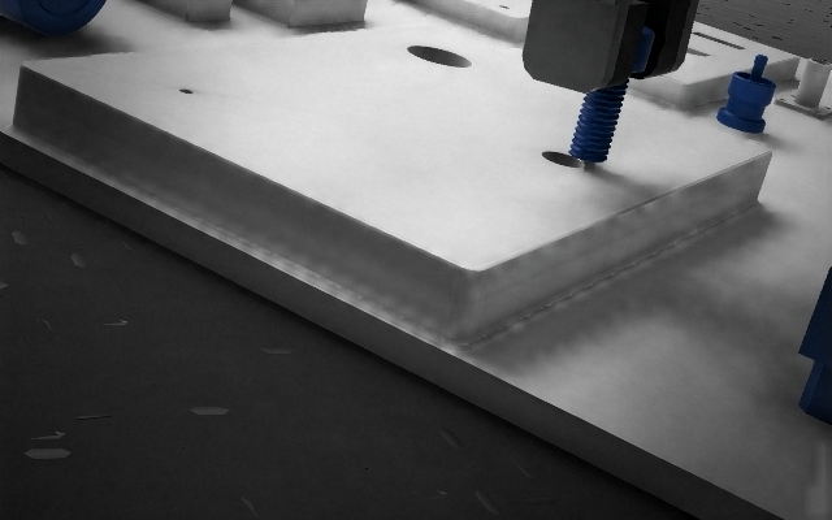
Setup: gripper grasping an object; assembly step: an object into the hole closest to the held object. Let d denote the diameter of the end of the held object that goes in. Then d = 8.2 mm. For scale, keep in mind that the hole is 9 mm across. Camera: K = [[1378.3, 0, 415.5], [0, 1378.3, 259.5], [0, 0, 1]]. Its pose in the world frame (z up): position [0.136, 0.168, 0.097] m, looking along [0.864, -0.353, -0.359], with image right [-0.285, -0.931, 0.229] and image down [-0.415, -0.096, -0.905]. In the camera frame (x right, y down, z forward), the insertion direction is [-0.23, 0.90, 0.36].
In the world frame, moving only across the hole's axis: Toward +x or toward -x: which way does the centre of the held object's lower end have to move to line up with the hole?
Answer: +x
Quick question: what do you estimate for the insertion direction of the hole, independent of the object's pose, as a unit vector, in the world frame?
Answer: [0.00, 0.00, -1.00]
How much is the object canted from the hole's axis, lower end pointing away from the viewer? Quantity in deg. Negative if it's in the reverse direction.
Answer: 0
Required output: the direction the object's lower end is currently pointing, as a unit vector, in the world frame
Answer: [-0.01, -0.01, -1.00]
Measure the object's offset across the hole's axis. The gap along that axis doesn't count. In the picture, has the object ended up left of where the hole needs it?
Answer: No
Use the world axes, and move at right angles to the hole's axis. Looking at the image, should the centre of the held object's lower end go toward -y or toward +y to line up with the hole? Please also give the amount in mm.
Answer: 4 mm +y
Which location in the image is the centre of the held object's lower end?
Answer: (587,156)
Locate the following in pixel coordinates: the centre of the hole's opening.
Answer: (563,159)
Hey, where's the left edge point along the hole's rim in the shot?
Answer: (542,153)
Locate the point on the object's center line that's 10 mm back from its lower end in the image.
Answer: (600,111)
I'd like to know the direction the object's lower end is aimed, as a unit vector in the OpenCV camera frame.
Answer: [-0.22, 0.91, 0.35]
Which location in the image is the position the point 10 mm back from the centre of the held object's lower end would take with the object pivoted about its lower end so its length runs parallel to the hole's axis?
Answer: (600,111)
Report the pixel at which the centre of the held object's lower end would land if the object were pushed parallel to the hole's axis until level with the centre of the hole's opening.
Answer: (584,164)
